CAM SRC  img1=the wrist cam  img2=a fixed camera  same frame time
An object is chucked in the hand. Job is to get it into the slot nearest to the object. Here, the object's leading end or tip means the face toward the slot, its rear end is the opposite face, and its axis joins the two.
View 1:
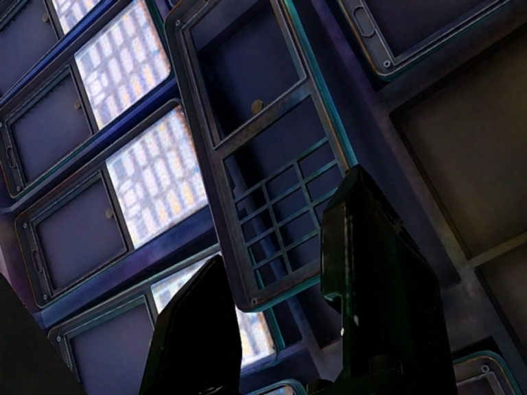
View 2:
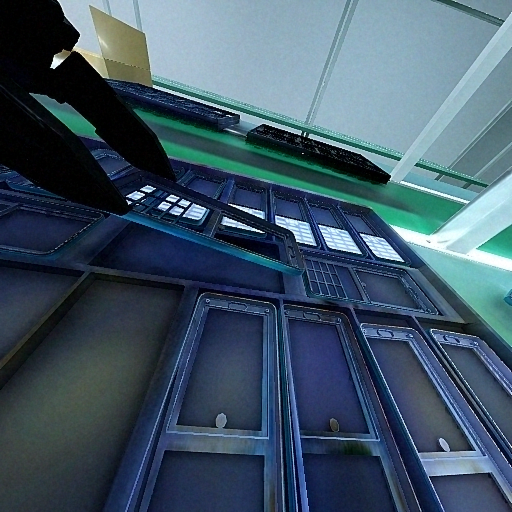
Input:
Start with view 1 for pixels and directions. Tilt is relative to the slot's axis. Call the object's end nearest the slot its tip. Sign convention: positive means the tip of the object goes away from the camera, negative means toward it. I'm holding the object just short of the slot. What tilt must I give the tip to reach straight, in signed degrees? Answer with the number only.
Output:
12.0
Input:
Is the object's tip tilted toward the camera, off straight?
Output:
Yes.
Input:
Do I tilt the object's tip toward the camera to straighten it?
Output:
No.
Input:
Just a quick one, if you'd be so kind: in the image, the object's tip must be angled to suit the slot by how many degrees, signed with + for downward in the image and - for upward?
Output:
-2.6°
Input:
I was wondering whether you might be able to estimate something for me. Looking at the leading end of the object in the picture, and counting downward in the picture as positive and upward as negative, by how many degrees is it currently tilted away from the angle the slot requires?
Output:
+2.6°
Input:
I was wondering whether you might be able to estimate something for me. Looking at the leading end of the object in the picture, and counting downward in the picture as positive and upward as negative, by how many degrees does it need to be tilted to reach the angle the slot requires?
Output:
-2.6°
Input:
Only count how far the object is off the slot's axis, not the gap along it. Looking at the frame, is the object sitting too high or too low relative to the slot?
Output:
Too high
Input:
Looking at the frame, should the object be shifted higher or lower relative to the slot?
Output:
Lower
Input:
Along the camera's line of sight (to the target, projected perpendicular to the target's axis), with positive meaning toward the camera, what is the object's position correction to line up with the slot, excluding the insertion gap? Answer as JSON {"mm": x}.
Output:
{"mm": 6.1}
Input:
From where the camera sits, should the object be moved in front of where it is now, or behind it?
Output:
in front
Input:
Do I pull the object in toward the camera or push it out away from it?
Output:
Pull it in toward the camera, 6.1 mm.
